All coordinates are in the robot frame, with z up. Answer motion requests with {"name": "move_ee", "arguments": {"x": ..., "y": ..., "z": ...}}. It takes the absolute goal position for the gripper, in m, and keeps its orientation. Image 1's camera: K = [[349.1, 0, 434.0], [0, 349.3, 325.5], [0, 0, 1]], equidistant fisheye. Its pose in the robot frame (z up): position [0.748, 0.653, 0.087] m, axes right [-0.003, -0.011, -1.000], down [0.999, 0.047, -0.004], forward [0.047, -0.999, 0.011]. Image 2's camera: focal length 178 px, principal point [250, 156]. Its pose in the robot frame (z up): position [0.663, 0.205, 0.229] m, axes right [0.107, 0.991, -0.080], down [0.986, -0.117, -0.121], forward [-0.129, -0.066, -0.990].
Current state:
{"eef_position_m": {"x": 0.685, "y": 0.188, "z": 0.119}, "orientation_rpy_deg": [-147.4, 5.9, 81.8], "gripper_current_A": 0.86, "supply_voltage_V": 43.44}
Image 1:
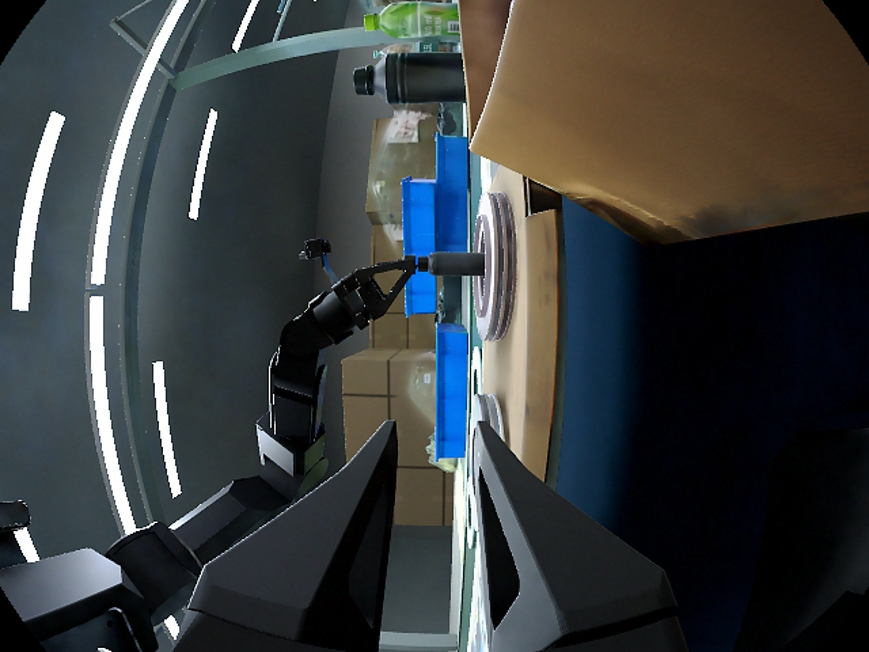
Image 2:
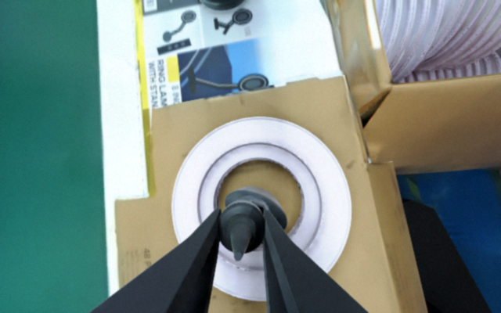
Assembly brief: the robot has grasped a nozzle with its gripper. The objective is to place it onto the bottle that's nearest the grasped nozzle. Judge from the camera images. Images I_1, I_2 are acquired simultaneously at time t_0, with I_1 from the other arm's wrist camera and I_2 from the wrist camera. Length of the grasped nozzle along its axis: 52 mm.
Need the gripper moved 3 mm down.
{"name": "move_ee", "arguments": {"x": 0.685, "y": 0.188, "z": 0.116}}
